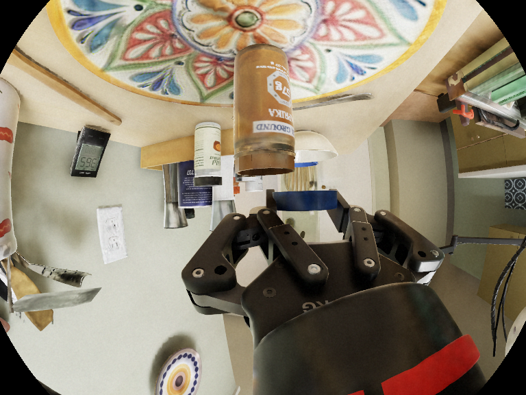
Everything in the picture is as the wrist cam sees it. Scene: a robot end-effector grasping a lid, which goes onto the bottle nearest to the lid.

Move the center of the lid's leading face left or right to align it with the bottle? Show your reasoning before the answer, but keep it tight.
Leading end at [304, 191], bottle at [265, 172]
Gap along the axis ≈ 14.9 mm
Pushed straight on, it lands at [303, 172]
Its miss has a component of 38.6 px right
Scale that way ≈ 1.31 px/mm
Offset = 38.6 / 1.31 = 29.5 mm
So: Left
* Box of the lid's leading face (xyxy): [272, 190, 337, 192]
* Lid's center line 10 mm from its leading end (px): [305, 204]
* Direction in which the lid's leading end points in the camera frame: [-0.03, -1.00, -0.01]
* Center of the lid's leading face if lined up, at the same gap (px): [266, 192]
